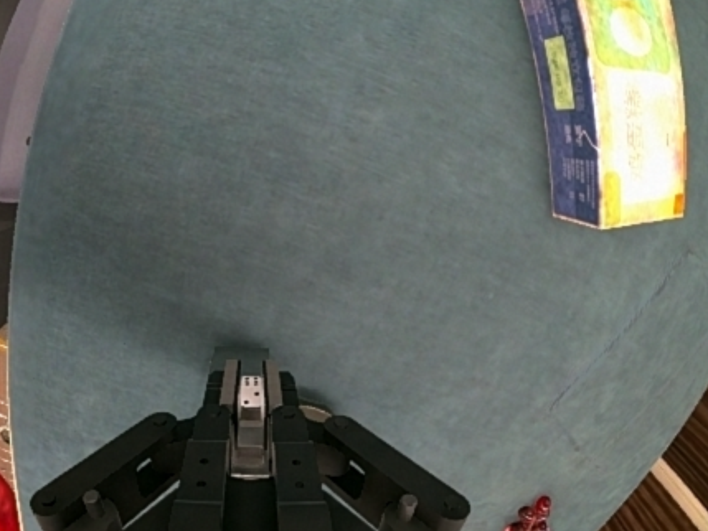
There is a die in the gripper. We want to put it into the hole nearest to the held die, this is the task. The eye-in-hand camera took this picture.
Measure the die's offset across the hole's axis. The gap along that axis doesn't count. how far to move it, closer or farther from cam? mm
farther, 2.5 mm
